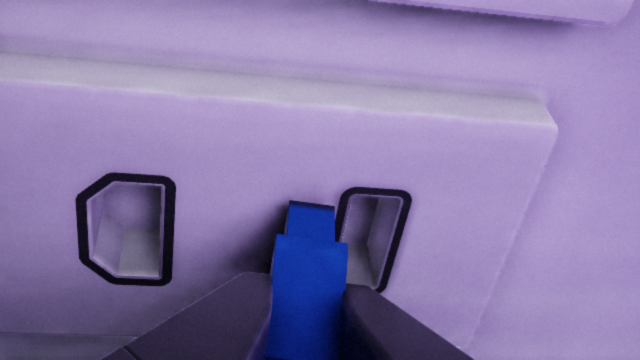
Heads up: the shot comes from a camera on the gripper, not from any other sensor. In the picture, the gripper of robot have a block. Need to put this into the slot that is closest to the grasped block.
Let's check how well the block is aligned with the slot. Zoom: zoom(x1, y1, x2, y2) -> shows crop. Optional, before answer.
zoom(200, 90, 470, 360)
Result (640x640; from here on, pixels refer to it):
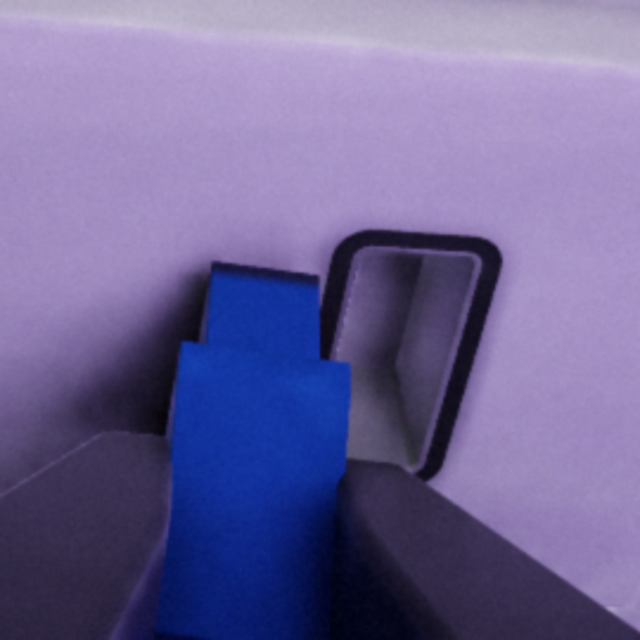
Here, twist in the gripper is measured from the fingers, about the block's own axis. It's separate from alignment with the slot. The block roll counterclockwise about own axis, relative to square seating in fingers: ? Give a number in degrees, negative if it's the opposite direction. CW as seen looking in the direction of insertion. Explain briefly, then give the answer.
Across its leading end, its midline runs from (192, 370) to (295, 384)
Square in the fingers, that would run from (192, 371) to (295, 383)
So it's rolled about 1° clockwise
Final answer: -1
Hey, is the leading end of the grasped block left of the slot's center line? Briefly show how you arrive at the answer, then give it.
Leading end at (244, 377), slot at (390, 366)
Gap along the axis ≈ 2.9 mm
Pushed straight in, it lands at (241, 346)
Its miss has a component of 144.5 px left
Scale that way ≈ 15.02 px/mm
Offset = 144.5 / 15.02 = 9.6 mm
Final answer: yes
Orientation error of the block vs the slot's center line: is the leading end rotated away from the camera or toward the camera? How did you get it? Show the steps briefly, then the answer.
If it were straight, the block would be seen about 44° from end-on
It's seen about 42° from end-on
Its rear end leans 44 - 42 = 2° toward the camera, so its leading end points away from the camera
Final answer: away
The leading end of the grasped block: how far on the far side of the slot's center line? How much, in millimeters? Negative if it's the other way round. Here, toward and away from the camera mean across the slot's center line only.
-3.9
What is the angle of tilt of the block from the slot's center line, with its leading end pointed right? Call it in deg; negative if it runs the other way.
6
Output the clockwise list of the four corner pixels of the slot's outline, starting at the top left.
(361, 251), (476, 258), (416, 470), (311, 465)
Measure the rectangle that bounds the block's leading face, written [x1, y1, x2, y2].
[175, 260, 319, 482]
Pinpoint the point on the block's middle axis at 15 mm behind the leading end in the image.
(236, 551)
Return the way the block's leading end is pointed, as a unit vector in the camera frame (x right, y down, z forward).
[0.01, -0.59, 0.81]
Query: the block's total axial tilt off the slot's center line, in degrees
6
